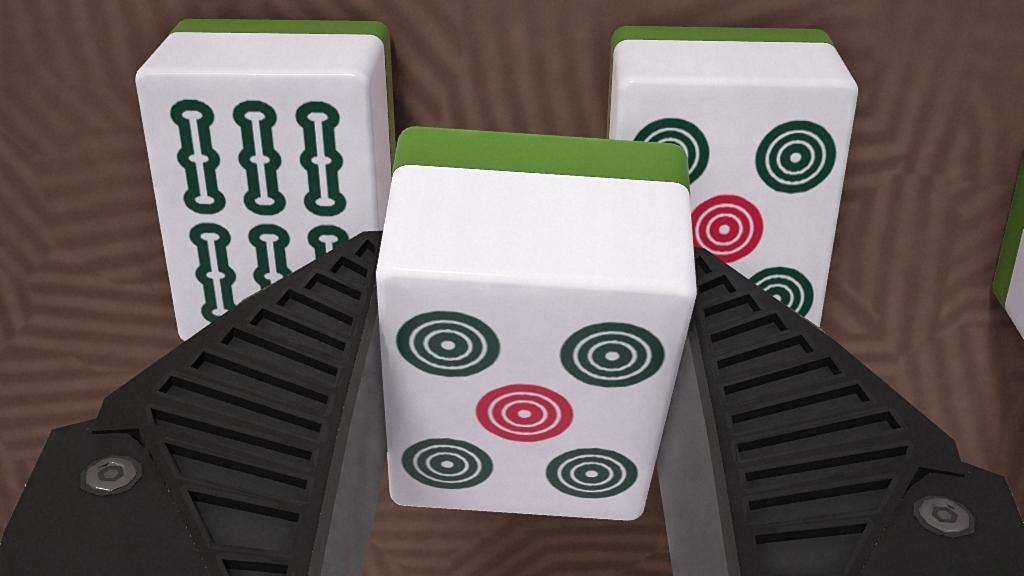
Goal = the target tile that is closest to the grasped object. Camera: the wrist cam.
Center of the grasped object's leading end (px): [532, 266]
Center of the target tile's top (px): [724, 229]
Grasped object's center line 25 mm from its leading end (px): [525, 413]
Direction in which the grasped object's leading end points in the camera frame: [0.05, -0.74, 0.67]
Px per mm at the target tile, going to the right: 6.4

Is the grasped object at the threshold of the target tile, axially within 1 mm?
No
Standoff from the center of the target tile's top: 23.5 mm
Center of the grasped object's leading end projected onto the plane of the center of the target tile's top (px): [535, 192]

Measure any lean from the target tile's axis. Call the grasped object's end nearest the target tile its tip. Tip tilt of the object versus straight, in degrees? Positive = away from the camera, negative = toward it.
-17°

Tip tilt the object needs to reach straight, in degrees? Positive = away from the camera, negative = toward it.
+17°

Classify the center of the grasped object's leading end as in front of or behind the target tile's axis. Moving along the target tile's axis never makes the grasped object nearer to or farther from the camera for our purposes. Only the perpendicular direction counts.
In front

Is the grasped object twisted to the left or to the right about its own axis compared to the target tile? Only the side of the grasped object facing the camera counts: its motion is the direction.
Right

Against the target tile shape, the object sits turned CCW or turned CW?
CW

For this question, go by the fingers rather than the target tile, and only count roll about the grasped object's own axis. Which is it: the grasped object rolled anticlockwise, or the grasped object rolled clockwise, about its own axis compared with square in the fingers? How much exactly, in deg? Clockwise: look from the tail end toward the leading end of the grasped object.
Clockwise, 1°

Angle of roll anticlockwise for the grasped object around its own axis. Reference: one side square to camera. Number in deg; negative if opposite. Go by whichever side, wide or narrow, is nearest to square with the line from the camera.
-1

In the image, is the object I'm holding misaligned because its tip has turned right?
Yes

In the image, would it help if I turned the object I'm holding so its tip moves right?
No
